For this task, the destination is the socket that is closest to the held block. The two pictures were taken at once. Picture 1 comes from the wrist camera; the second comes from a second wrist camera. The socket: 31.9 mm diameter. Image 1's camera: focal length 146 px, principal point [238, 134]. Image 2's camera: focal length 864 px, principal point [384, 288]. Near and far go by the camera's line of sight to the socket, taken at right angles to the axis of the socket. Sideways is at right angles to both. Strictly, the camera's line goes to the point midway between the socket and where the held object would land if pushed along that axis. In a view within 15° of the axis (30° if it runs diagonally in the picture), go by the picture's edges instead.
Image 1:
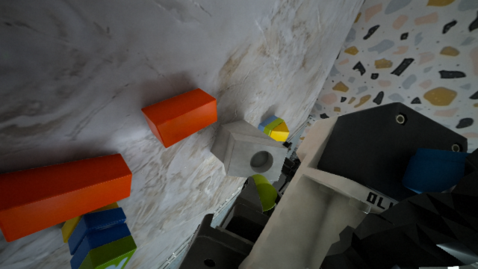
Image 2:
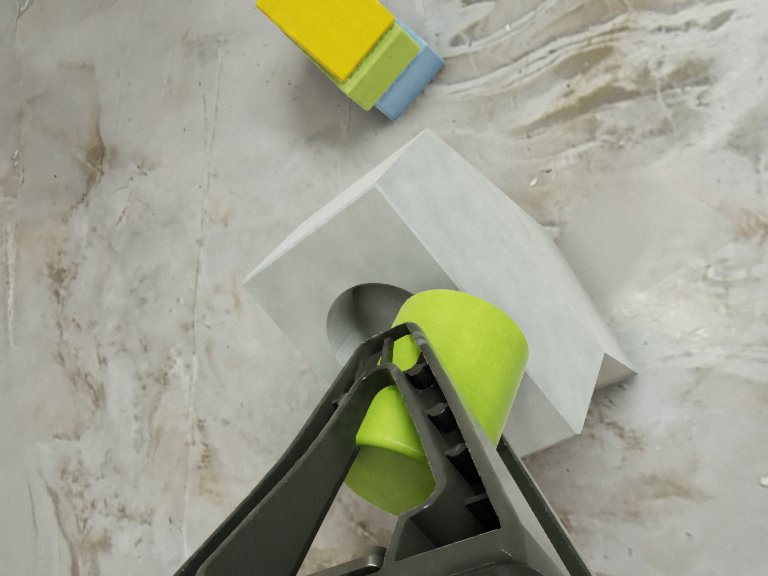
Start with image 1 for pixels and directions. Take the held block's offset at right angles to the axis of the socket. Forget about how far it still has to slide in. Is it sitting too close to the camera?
No
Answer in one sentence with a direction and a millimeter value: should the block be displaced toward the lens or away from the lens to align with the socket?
It should be displaced 16 mm toward the lens.
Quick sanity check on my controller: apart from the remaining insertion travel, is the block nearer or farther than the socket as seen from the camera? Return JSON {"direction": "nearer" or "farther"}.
{"direction": "farther"}
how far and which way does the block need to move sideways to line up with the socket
21 mm right
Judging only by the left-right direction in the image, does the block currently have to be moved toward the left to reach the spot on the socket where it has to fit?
No
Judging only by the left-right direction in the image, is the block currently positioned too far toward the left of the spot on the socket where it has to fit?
Yes
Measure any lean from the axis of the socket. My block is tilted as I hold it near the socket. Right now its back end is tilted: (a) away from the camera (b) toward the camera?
b
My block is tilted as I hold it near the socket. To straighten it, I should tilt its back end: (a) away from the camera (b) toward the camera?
a
